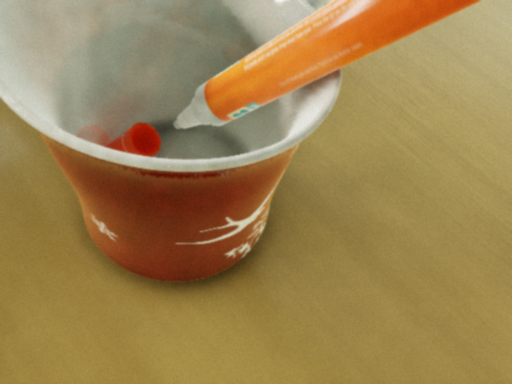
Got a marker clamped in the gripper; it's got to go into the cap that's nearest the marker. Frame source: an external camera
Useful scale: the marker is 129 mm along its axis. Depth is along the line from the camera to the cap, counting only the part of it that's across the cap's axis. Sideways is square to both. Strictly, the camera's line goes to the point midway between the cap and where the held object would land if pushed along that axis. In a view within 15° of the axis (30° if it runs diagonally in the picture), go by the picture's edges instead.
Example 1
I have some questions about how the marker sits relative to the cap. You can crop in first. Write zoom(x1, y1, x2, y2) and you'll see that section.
zoom(130, 70, 250, 190)
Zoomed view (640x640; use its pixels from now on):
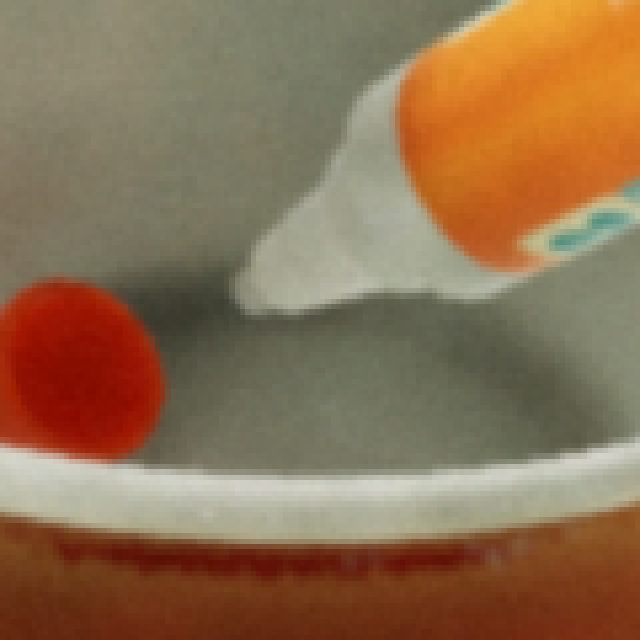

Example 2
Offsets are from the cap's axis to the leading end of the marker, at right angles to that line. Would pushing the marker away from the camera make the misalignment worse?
Yes

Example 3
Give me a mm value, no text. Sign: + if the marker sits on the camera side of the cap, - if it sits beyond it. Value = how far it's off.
-9.3
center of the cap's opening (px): (82, 370)
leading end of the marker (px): (246, 295)
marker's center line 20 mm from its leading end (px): (398, 211)
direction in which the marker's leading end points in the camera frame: [-0.73, 0.17, 0.66]

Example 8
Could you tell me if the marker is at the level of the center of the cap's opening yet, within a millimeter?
no
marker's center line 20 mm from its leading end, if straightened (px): (407, 221)
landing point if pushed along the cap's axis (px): (165, 333)
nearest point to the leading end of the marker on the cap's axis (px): (162, 333)
